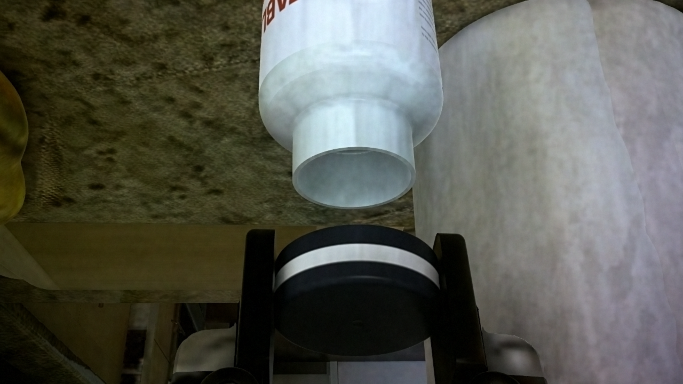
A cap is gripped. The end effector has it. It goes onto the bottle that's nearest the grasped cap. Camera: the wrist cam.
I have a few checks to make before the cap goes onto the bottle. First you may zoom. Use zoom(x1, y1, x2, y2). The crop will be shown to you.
zoom(230, 80, 490, 340)
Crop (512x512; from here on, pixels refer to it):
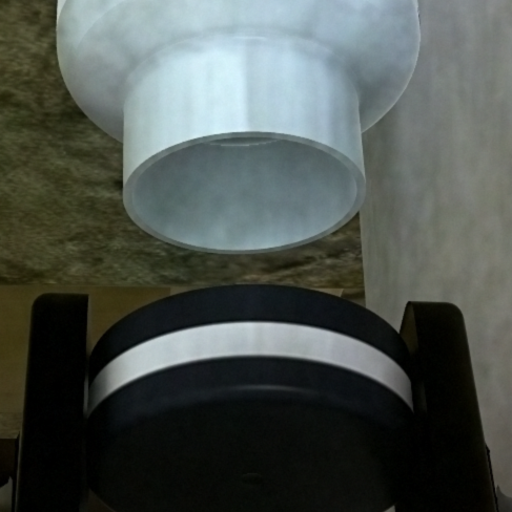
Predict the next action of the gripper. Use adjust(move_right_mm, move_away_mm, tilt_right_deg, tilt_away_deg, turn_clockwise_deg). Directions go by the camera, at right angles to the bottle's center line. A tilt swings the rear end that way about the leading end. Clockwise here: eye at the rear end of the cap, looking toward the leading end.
adjust(0.3, -3.3, 1, 8, 0)
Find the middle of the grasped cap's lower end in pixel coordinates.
[249, 372]
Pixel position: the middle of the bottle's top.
[244, 197]
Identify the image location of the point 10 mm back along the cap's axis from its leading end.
[250, 445]
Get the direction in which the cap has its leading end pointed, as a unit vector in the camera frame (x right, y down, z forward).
[0.00, -0.79, 0.61]
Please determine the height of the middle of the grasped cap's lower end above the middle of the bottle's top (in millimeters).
23
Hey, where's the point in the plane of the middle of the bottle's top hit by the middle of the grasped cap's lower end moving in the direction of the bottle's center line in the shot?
[242, 210]
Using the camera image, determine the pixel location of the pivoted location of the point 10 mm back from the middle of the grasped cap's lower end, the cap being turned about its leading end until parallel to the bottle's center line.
[252, 449]
